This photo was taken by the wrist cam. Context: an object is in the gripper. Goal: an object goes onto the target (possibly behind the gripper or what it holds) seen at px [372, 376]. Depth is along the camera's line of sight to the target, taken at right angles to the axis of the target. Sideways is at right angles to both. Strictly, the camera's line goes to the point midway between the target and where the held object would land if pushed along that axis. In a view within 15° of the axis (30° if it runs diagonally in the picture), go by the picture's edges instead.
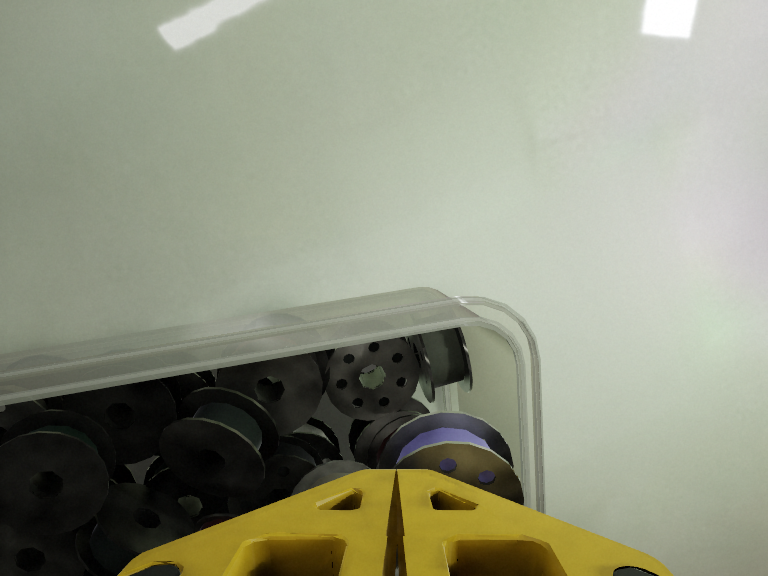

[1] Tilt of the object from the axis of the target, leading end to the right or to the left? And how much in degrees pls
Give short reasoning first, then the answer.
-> Leading end at [445, 469]
10 mm back along its center line: [451, 511]
If it were straight, that would be at [465, 507]
The difference has a component of 13.6 px to the left
At about 7.06 px/mm, that's 13.6 / 7.06 = 1.9 mm
Its rear end leans asin(1.9 / 10) = 11° that way, so its leading end points to the right
So: Right, 11°
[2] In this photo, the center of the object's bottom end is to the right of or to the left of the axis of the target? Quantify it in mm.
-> Right, 4.8 mm
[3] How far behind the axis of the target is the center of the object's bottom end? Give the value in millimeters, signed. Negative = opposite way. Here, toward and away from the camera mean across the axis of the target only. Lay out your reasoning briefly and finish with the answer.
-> Leading end at [445, 469], target at [372, 376]
Gap along the axis ≈ 43.6 mm
Pushed straight on, it lands at [389, 360]
Its miss has a component of 7.0 px toward the viewer
Scale that way ≈ 4.18 px/mm
Offset = 7.0 / 4.18 = 1.7 mm
So: -1.7
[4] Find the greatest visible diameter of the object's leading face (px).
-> 134 px
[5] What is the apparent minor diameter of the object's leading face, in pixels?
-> 112 px
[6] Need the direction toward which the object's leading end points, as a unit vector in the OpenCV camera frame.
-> [-0.01, -0.35, 0.94]
